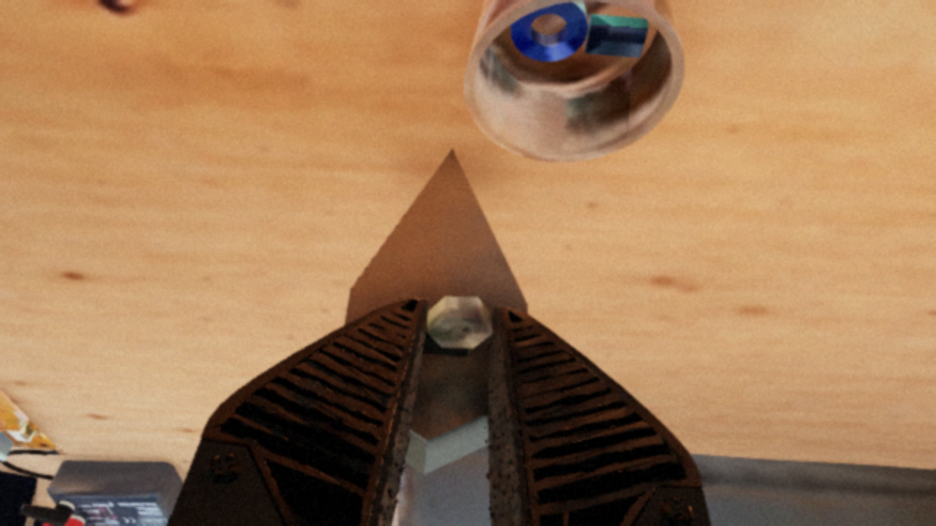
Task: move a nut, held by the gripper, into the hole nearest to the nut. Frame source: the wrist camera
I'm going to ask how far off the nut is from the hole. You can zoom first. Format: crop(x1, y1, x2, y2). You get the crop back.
crop(370, 270, 570, 470)
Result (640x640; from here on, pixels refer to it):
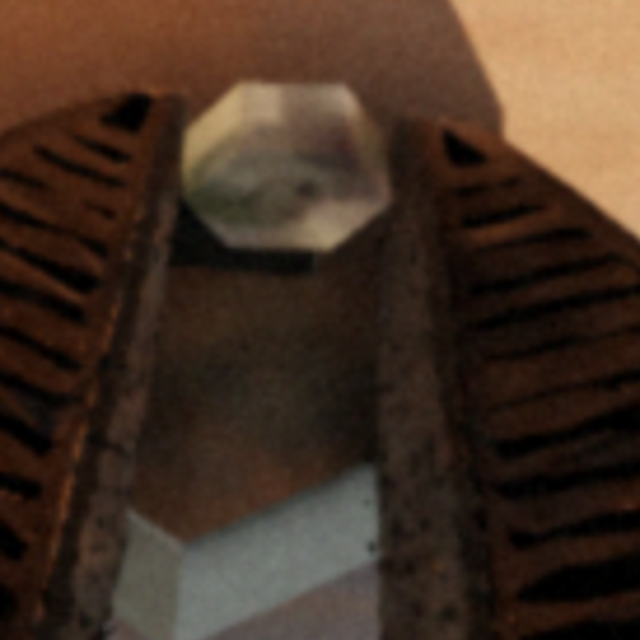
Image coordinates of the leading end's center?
(278, 215)
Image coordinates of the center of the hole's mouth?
(210, 223)
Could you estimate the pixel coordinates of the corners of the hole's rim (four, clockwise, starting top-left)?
(106, 170), (322, 189), (318, 277), (95, 258)
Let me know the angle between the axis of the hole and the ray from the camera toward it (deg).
30
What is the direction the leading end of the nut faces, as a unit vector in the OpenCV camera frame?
[-0.10, 0.61, 0.78]
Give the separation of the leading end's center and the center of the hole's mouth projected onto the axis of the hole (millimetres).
6
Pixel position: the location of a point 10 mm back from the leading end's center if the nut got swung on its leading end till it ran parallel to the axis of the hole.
(290, 134)
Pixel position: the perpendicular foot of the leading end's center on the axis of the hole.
(215, 181)
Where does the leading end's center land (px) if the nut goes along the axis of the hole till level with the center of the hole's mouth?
(272, 257)
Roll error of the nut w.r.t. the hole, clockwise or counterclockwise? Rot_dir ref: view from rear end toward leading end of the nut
Counterclockwise
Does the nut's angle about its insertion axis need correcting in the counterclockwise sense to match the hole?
No.
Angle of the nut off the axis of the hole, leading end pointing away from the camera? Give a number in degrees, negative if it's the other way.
-2
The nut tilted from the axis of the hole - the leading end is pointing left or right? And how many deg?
0°
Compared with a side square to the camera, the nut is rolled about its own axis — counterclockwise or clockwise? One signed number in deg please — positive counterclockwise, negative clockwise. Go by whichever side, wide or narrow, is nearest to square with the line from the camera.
9
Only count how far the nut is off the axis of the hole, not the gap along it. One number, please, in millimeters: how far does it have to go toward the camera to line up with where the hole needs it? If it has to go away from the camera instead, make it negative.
-2 mm
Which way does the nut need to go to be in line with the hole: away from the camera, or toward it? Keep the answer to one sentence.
It needs to go away from the camera.
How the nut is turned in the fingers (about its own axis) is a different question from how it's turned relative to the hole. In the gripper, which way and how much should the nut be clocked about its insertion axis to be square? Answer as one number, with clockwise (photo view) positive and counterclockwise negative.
6°
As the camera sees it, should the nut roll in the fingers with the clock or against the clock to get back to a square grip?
with the clock
